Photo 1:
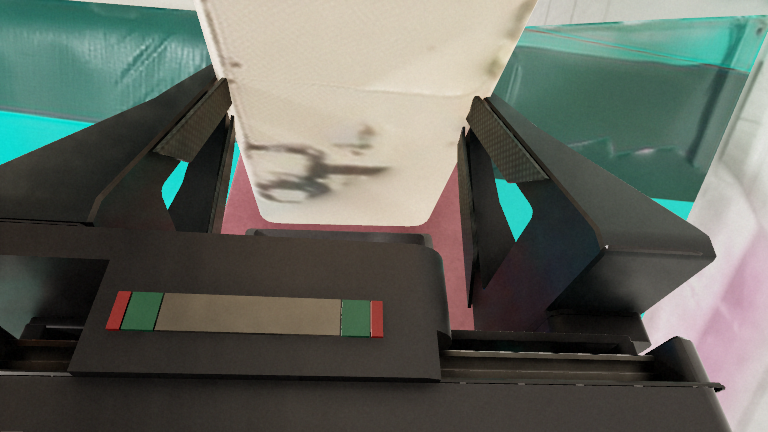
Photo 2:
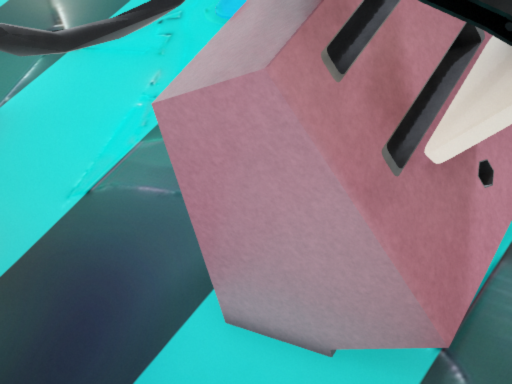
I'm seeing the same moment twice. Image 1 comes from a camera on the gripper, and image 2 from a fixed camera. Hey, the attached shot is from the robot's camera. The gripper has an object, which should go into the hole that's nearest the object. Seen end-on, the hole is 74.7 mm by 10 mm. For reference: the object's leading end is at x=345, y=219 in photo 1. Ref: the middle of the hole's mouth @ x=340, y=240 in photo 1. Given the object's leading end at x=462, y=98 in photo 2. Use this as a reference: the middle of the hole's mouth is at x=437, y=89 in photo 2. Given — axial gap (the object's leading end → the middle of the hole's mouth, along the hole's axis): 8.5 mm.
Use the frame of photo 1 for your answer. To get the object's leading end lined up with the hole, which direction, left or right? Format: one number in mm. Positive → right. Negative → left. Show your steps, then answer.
Leading end at x=345, y=219, hole at x=340, y=240
Gap along the axis ≈ 8.5 mm
Pushed straight in, it lands at x=345, y=232
Its miss has a component of 4.2 px right
Scale that way ≈ 2.28 px/mm
Offset = 4.2 / 2.28 = 1.8 mm
=> -1.8
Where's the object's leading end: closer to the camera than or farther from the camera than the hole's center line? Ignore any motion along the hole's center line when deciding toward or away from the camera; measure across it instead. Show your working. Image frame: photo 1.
Photo 1: leading end at x=345, y=219, hole at x=340, y=240
Photo 2: leading end at x=462, y=98, hole at x=437, y=89
Let g be the gap along the axis, d the offset away from photo 1's camera, and s the offset to the right in photo 1
s ≈ 1.8 mm
In photo 1 it looks 8.9 mm out along the axis: 0.66 g + 0.75 d - 0.01 s = 8.9
In photo 2 it looks 4.8 mm across the axis (down is positive): 0.89 d + 0.45 s = 4.8
Solving: g = 8.4 mm, d = 4.5 mm
=> Farther
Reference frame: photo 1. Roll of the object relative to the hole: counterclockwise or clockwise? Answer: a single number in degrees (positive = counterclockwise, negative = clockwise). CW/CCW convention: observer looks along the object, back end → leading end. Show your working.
Across its leading end, its midline runs from x=270, y=217 to x=418, y=221
Matched to the hole, that would run from x=270, y=216 to x=418, y=222
So it's rolled about 1° counterclockwise
=> 1
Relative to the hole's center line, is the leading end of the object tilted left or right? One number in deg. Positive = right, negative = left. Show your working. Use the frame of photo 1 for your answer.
Leading end at x=345, y=219
50 mm back along its center line: x=352, y=153
If it were straight, that would be at x=351, y=121
The difference has a component of 2.6 px right
At about 2.93 px/mm, that's 2.6 / 2.93 = 0.9 mm
Its back end leans asin(0.9 / 50) = 1° that way, so its leading end points left
=> -1
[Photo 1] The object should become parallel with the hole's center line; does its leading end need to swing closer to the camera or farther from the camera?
Closer
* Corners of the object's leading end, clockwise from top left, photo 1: x=270, y=211, x=418, y=215, x=419, y=227, x=269, y=224
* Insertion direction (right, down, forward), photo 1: [-0.10, 0.70, 0.71]
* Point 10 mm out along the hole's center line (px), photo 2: x=462, y=83
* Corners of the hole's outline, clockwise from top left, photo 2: x=469, y=17, x=482, y=40, x=400, y=171, x=385, y=146
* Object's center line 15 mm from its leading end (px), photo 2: x=493, y=78
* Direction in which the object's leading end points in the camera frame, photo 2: [-0.50, 0.35, 0.80]
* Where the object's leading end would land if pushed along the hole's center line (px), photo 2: x=441, y=103
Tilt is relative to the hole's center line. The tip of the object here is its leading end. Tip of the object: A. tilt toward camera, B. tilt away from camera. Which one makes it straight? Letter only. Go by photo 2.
A
